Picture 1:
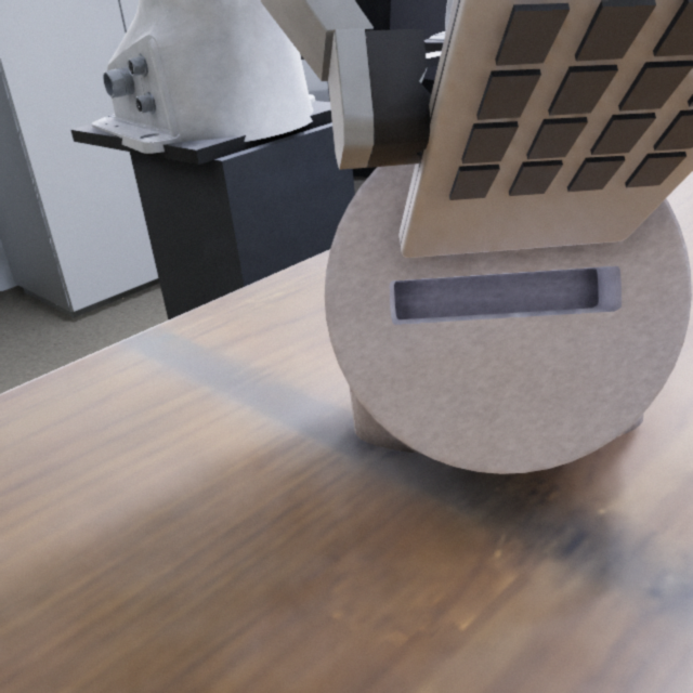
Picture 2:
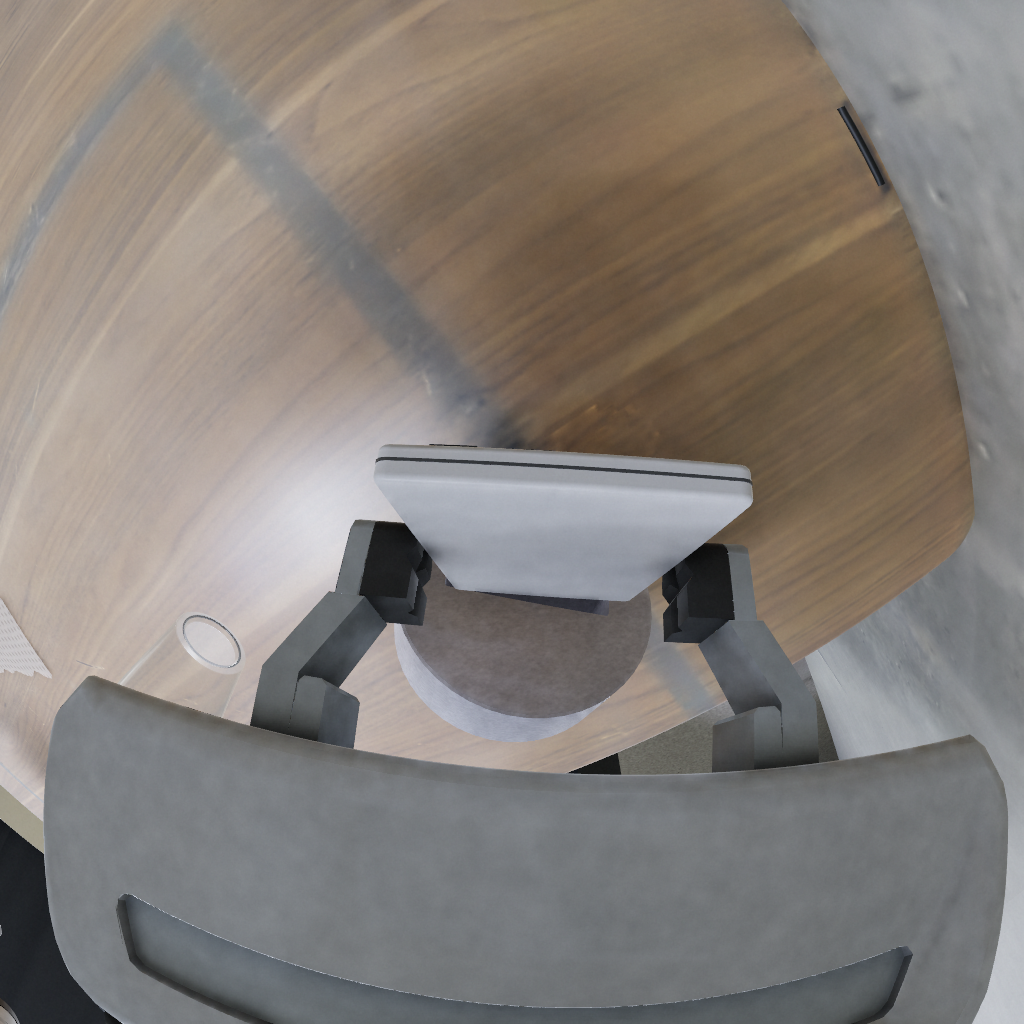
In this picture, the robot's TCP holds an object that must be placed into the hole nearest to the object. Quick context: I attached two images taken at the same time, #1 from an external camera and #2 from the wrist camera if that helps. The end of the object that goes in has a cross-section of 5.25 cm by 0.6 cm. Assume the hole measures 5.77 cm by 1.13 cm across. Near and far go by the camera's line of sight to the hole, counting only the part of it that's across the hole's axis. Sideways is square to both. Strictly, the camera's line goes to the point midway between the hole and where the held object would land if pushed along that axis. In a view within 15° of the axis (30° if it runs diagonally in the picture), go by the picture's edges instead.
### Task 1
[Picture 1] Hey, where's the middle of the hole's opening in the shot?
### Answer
[503, 295]
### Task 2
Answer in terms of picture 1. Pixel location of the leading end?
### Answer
[513, 239]
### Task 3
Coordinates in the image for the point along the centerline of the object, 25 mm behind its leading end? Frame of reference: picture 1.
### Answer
[544, 187]
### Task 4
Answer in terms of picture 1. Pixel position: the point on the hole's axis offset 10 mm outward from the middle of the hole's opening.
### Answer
[507, 296]
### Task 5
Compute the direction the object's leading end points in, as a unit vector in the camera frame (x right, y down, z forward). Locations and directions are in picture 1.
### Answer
[-0.04, 0.28, 0.96]
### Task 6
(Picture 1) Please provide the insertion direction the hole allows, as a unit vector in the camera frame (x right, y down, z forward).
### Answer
[0.10, -0.08, 0.99]
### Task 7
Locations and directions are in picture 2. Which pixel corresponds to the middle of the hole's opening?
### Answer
[529, 587]
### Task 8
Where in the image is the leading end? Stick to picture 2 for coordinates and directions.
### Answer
[541, 587]
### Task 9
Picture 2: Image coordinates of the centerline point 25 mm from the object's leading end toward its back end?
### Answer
[546, 567]
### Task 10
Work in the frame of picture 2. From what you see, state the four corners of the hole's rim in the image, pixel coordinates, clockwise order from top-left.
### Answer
[449, 557], [608, 588], [609, 616], [444, 585]
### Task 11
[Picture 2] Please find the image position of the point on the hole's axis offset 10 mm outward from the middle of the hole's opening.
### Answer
[537, 572]
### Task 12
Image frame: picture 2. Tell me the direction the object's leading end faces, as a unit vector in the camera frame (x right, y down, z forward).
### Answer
[0.00, 0.34, 0.94]
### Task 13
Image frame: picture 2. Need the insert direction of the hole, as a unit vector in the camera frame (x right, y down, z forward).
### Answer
[-0.20, 0.62, 0.76]
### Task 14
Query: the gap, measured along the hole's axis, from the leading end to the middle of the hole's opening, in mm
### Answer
22.0
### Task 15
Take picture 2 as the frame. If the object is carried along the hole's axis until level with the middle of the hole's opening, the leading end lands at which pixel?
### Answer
[524, 620]
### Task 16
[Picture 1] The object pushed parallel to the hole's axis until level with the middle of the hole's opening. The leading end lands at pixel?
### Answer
[504, 244]
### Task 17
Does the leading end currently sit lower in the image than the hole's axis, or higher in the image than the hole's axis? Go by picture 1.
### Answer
Higher
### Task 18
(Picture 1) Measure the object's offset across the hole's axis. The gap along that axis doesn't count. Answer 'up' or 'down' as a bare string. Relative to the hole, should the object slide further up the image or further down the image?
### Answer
down
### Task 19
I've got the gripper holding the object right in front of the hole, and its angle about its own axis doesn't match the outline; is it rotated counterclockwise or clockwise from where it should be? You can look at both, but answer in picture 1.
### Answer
It's rotated 3° counterclockwise from where it should be.
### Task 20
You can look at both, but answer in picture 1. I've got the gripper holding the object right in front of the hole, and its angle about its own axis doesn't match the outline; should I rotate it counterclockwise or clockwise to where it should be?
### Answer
Rotate it 3° clockwise.
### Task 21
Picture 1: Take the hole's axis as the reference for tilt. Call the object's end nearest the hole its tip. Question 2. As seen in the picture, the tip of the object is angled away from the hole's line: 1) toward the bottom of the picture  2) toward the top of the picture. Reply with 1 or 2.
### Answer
1
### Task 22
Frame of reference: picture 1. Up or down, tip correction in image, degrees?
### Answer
Up 21°
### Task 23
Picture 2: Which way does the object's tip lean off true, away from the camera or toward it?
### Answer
Away
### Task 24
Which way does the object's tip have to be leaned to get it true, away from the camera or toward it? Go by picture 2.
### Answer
Toward
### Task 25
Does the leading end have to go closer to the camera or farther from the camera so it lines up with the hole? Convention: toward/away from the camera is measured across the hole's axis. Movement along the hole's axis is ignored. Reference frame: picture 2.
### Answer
Farther
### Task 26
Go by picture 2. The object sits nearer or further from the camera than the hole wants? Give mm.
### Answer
Nearer, 12.5 mm.
